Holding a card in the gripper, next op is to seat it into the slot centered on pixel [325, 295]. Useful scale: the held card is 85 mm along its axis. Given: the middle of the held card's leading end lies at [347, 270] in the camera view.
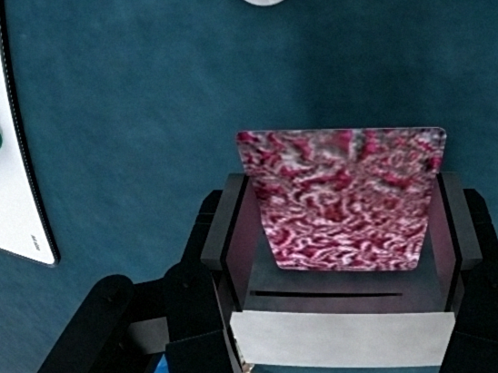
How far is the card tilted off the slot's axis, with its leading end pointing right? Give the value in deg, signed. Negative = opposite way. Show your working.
Leading end at [347, 270]
50 mm back along its center line: [343, 204]
If it were straight, that would be at [344, 175]
The difference has a component of 2.9 px left
At about 3.05 px/mm, that's 2.9 / 3.05 = 1.0 mm
Its rear end leans asin(1.0 / 50) = 1° that way, so its leading end points right
Answer: 1

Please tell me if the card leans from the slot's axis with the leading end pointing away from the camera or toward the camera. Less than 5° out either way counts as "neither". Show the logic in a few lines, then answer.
Leading end at [347, 270]
50 mm back along its center line: [343, 204]
If it were straight, that would be at [344, 175]
The difference has a component of 25.2 px toward the camera
At about 1.95 px/mm, that's 25.2 / 1.95 = 12.9 mm
Its rear end leans asin(12.9 / 50) = 15° that way, so its leading end points away from the camera
Answer: Away

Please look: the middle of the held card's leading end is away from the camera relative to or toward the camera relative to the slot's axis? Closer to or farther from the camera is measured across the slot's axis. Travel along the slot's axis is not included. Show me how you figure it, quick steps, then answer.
Leading end at [347, 270], slot at [325, 295]
Gap along the axis ≈ 5.0 mm
Pushed straight in, it lands at [347, 277]
Its miss has a component of 16.3 px away from the camera
Scale that way ≈ 1.89 px/mm
Offset = 16.3 / 1.89 = 8.6 mm
Answer: Away

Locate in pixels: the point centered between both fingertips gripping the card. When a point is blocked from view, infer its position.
[343, 202]

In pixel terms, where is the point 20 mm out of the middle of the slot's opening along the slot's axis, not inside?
[322, 263]
